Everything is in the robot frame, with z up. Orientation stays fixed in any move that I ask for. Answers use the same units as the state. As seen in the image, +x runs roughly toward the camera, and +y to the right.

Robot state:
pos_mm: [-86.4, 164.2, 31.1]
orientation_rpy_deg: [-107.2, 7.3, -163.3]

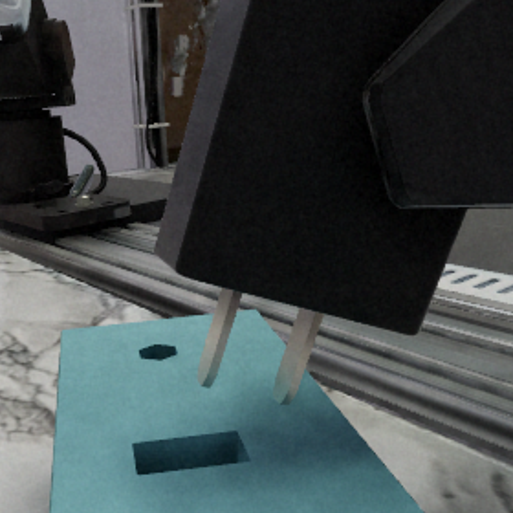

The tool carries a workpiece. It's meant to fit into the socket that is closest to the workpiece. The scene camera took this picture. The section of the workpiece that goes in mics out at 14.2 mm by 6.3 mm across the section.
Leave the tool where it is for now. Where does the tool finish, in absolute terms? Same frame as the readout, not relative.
[-86.4, 164.2, 31.1]

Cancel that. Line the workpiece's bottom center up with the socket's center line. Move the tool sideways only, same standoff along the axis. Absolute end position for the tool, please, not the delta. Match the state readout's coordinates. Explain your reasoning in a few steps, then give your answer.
Now at [-86.4, 164.2, 31.1]
Move by [3.9, -8.1, 0.0]
x: -86.4 + 3.9 = -82.5
y: 164.2 - 8.1 = 156.1
z: 31.1 + 0.0 = 31.1
So: [-82.5, 156.1, 31.1]
